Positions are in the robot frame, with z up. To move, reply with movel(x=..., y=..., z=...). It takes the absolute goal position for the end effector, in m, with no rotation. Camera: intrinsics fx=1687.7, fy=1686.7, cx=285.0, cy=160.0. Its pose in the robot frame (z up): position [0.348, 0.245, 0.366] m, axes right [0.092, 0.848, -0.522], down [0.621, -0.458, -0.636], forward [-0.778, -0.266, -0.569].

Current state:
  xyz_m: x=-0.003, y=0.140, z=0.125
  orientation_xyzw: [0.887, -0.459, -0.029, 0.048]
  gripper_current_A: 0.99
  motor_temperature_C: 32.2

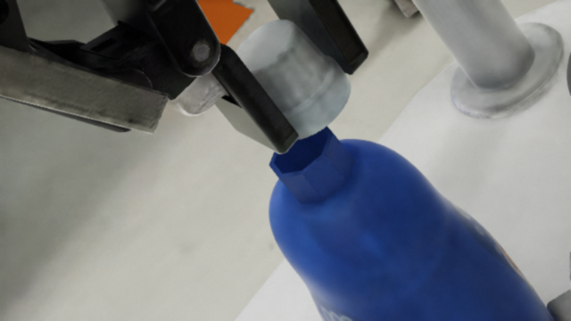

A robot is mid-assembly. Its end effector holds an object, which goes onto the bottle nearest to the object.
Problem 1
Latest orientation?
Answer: [0.887, -0.459, -0.029, 0.048]

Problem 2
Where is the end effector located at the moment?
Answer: x=-0.003, y=0.140, z=0.125

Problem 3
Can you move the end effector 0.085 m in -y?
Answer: movel(x=-0.003, y=0.055, z=0.125)
